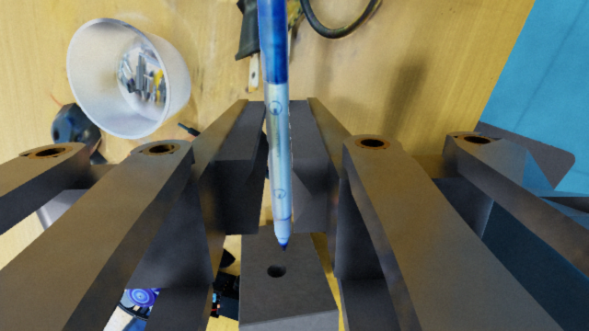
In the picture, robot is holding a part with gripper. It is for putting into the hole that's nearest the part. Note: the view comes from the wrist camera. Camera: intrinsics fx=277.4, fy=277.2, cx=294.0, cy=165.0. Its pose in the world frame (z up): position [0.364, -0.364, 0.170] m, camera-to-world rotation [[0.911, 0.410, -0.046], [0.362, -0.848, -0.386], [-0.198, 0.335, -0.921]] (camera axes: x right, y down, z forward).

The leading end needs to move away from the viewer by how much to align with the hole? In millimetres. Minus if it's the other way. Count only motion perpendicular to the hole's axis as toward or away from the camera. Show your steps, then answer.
Leading end at (284, 251), hole at (276, 270)
Gap along the axis ≈ 12.0 mm
Pushed straight in, it lands at (285, 268)
Its miss has a component of 0.9 px away from the viewer
Scale that way ≈ 1.2 px/mm
Offset = 0.9 / 1.2 = 0.8 mm
So: -0.8

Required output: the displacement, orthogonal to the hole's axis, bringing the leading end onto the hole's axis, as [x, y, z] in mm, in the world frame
[-4.0, -1.7, 2.1]

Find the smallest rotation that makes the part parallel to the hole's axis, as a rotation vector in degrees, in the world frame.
[-12, -5, 4]

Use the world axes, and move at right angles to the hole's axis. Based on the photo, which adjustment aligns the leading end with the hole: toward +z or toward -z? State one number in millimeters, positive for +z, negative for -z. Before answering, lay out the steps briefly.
Move to the right ≈ -4.8 mm, along [0.88, 0.38, -0.28]
Move away from the viewer ≈ -0.8 mm, along [-0.26, -0.11, -0.96]
z: -4.8 × -0.28 + -0.8 × -0.96 = 2.1 mm
So: 2.1

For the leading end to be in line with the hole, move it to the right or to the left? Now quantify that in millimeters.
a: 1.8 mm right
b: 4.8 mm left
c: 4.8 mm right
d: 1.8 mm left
b

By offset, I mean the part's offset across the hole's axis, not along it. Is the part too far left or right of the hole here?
right

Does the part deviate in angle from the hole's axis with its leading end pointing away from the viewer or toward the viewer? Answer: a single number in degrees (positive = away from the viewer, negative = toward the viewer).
14

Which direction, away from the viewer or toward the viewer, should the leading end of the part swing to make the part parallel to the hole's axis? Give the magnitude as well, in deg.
Toward, 14 degrees
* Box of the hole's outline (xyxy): [267, 264, 286, 277]
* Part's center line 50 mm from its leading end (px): (280, 179)
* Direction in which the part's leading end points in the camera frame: [0.01, 0.84, 0.55]
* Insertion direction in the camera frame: [0.03, 0.94, 0.34]
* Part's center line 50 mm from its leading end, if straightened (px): (279, 167)
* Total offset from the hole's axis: 4.8 mm
